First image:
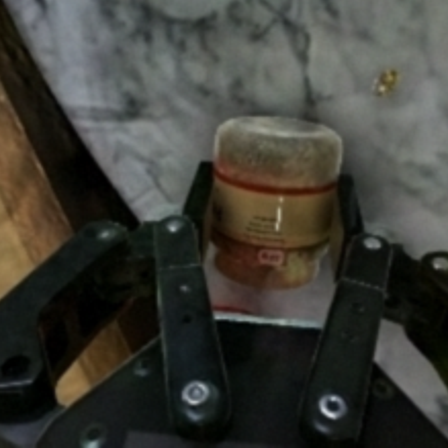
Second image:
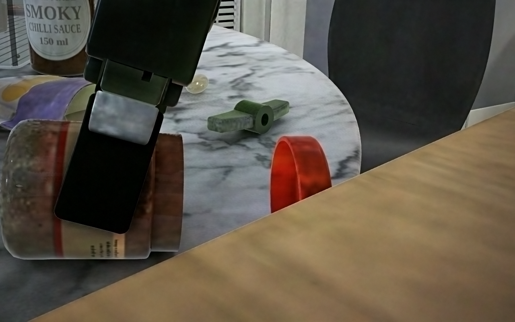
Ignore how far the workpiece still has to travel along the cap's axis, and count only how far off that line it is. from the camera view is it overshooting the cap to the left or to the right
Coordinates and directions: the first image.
to the right
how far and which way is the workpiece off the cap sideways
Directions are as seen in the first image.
14.0 mm right
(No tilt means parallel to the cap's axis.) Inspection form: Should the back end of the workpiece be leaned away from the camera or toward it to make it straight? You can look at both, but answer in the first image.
The back end should be leaned 3° away from the camera.
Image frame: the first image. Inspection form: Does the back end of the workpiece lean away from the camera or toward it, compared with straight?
The back end leans 3° toward the camera.
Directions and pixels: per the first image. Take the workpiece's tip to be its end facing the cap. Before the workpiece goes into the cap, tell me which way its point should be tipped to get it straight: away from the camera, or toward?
Toward
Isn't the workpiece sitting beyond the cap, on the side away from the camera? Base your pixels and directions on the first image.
No
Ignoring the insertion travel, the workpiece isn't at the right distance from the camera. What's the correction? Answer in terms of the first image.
Move it farther from the camera.
